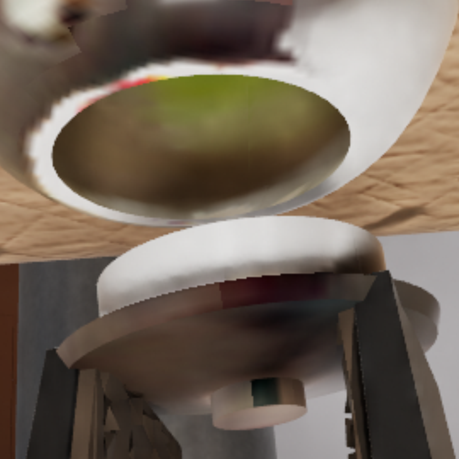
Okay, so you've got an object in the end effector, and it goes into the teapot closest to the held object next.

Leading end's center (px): [242, 275]
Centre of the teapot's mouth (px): [204, 155]
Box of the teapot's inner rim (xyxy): [53, 73, 350, 218]
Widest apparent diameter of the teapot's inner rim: 298 px
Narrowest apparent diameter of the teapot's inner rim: 144 px
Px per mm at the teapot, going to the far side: 3.6
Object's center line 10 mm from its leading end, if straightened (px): [249, 354]
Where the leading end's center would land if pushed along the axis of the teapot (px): [230, 145]

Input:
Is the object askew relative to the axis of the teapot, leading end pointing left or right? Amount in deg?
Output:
2° left

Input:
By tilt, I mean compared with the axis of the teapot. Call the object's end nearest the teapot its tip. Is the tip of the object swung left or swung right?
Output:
It's swung left.

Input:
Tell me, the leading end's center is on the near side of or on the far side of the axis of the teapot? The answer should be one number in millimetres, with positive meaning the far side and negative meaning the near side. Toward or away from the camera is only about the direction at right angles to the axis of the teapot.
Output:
-2.1

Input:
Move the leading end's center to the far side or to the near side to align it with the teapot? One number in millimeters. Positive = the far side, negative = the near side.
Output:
2.1

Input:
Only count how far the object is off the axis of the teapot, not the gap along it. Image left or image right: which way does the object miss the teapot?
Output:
Image right

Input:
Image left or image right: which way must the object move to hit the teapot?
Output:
Image left

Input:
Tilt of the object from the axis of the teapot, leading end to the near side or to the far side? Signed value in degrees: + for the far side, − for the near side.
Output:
-1
